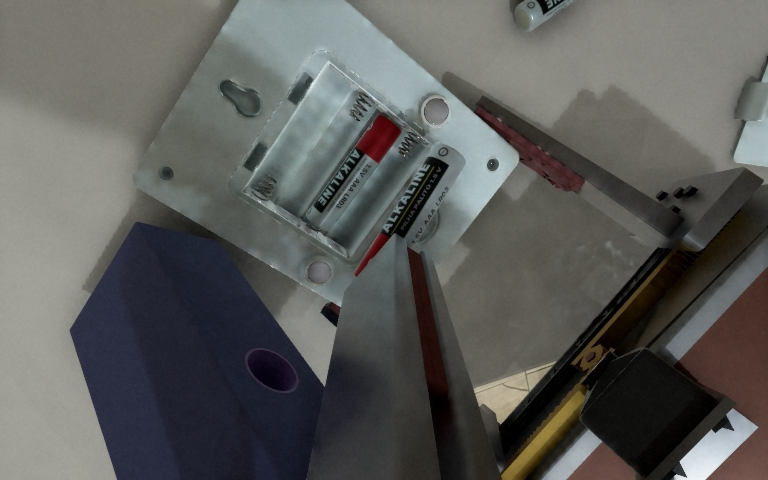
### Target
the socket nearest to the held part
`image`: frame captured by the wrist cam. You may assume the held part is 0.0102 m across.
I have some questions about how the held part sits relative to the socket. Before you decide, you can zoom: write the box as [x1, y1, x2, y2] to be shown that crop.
[90, 120, 440, 470]
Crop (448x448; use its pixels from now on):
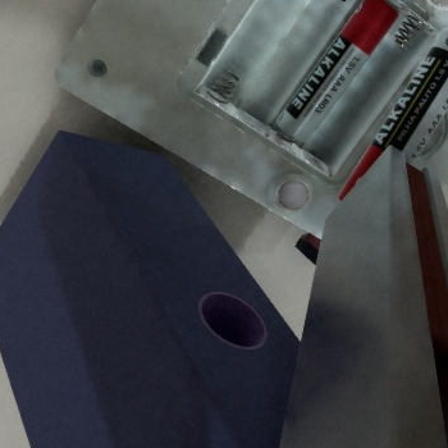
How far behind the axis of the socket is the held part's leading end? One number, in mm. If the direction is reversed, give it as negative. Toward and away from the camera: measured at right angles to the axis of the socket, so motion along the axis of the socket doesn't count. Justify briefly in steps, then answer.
Leading end at (353, 215), socket at (233, 319)
Gap along the axis ≈ 32.9 mm
Pushed straight in, it lands at (267, 331)
Its miss has a component of 10.6 px away from the viewer
Scale that way ≈ 2.61 px/mm
Offset = 10.6 / 2.61 = 4.1 mm
Answer: 4.1
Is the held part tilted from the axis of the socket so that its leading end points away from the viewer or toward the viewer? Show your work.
If it were straight, the held part would be seen about 74° from end-on
It's seen about 87° from end-on
Its tail end leans 87 - 74 = 13° away from the viewer, so its leading end points toward the viewer
Answer: toward
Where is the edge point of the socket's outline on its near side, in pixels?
(219, 336)
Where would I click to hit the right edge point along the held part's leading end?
(373, 227)
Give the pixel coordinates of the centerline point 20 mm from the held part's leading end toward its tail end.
(403, 135)
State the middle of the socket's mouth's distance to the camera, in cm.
11.7 cm
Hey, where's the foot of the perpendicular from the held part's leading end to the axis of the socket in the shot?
(321, 198)
